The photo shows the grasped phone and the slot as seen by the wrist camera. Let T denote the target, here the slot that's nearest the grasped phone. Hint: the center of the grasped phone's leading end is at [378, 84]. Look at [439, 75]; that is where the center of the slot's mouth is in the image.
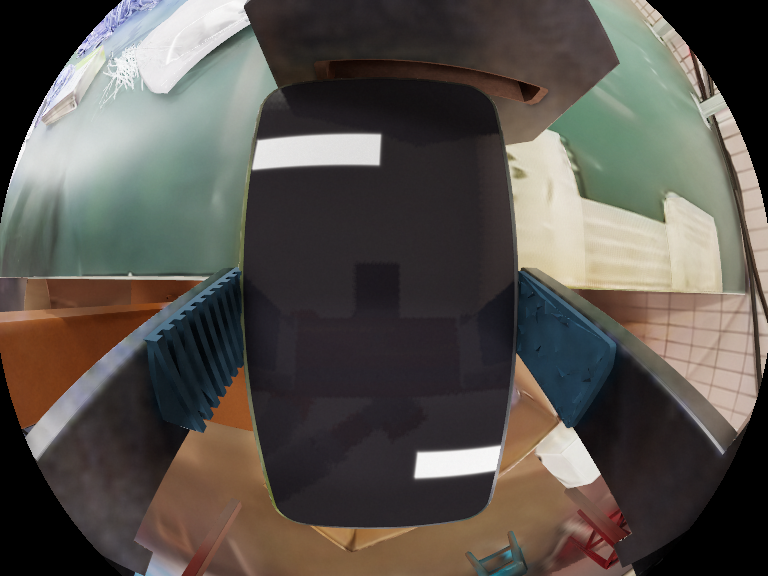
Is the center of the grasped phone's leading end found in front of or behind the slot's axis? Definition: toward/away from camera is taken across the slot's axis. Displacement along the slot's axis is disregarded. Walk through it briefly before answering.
Leading end at [378, 84], slot at [439, 75]
Gap along the axis ≈ 6.7 mm
Pushed straight in, it lands at [378, 72]
Its miss has a component of 6.2 px toward the viewer
Scale that way ≈ 1.83 px/mm
Offset = 6.2 / 1.83 = 3.4 mm
Answer: In front
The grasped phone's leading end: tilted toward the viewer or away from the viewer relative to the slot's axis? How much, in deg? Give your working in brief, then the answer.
If it were straight, the grasped phone would be seen about 46° from end-on
It's seen about 47° from end-on
Its tail end leans 47 - 46 = 1° away from the viewer, so its leading end points toward the viewer
Answer: Toward, 1°
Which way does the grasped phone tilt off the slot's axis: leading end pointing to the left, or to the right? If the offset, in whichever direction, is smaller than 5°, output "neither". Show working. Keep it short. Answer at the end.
Leading end at [378, 84]
50 mm back along its center line: [379, 218]
If it were straight, that would be at [379, 217]
The difference has a component of 0.7 px to the left
At about 3.55 px/mm, that's 0.7 / 3.55 = 0.2 mm
Its tail end leans asin(0.2 / 50) = 0° that way
Answer: neither
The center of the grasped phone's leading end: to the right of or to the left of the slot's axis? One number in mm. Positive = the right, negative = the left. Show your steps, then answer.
Leading end at [378, 84], slot at [439, 75]
Gap along the axis ≈ 6.7 mm
Pushed straight in, it lands at [378, 72]
Its miss has a component of 60.7 px to the left
Scale that way ≈ 2.81 px/mm
Offset = 60.7 / 2.81 = 21.6 mm
Answer: -21.6
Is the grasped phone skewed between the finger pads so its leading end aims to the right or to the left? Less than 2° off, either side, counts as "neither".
neither
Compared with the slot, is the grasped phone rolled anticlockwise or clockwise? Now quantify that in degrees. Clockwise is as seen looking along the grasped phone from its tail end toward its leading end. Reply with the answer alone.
Anticlockwise, 1°
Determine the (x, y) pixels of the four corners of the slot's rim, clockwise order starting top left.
[324, 61], [541, 88], [528, 103], [328, 82]
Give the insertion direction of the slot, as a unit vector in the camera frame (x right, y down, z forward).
[-0.01, -1.00, 0.01]
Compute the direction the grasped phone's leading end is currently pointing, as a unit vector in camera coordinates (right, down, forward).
[-0.01, -1.00, 0.00]
